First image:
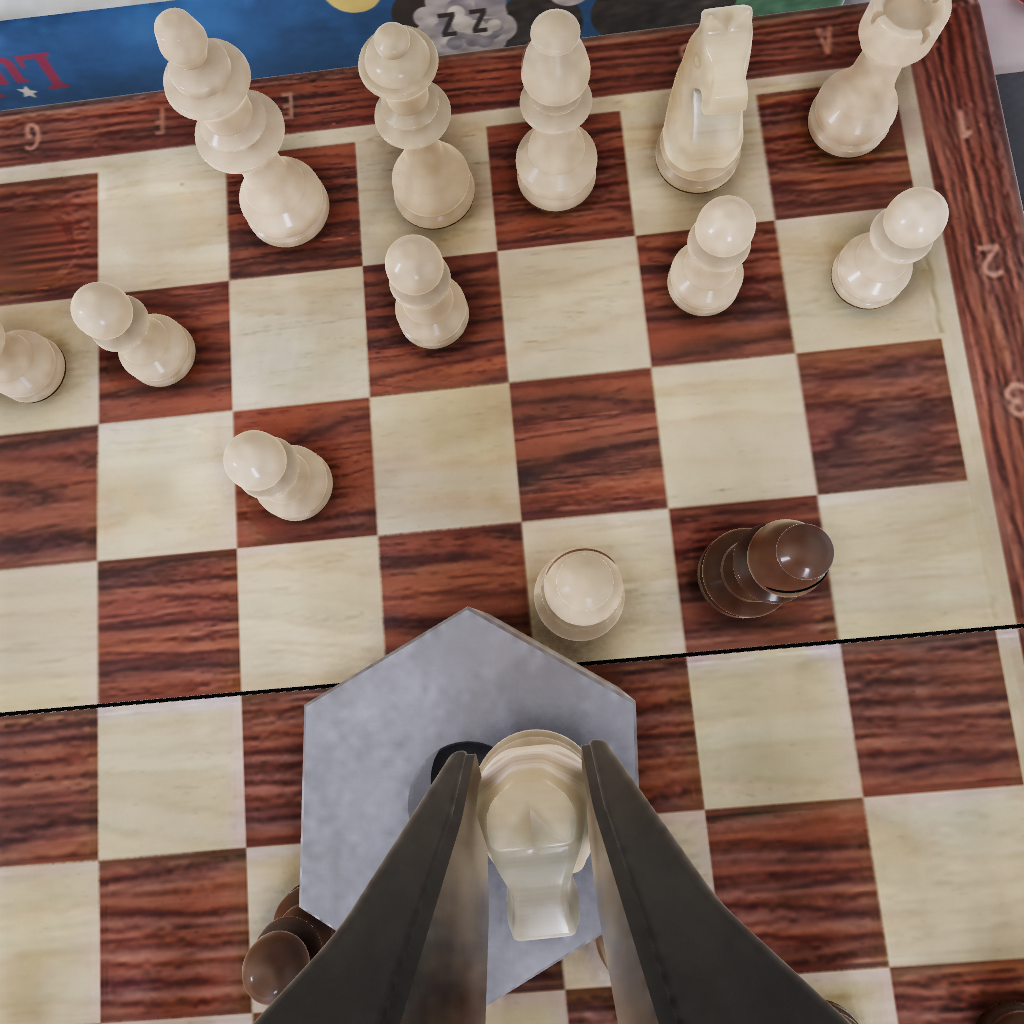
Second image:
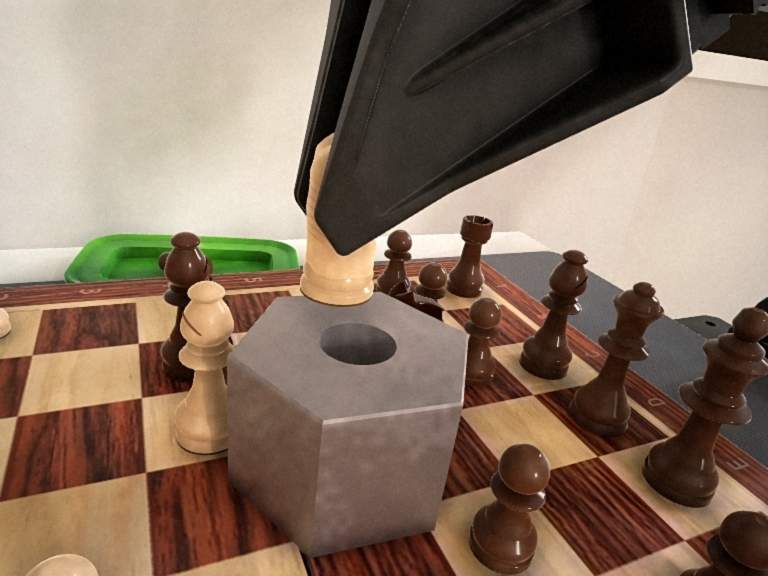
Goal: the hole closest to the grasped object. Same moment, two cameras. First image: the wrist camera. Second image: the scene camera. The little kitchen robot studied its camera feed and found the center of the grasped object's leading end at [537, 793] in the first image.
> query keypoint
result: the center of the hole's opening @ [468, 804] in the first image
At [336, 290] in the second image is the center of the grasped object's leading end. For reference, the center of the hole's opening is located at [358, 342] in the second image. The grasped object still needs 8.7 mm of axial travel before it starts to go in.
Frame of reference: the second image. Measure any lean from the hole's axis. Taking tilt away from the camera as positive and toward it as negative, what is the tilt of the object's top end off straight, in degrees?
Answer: +2°

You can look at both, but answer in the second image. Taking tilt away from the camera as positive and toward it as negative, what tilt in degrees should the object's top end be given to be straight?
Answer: -2°

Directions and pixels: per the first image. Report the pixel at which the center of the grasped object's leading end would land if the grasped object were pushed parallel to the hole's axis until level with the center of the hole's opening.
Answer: [538, 782]

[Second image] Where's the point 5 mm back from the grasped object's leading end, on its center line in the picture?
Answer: [338, 271]

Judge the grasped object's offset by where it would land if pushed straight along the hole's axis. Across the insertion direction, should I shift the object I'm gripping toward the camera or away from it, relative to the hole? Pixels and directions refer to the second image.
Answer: I should shift it toward the camera.

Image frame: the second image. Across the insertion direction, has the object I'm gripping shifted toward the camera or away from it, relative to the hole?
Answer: It has shifted away from the camera.

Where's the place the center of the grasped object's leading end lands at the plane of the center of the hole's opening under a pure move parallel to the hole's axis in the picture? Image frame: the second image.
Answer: [333, 321]

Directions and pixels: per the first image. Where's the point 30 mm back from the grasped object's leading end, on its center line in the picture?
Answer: [536, 855]

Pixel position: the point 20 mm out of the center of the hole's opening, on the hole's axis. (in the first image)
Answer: [450, 836]

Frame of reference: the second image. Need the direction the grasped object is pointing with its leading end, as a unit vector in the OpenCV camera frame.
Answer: [-0.13, 0.91, 0.40]
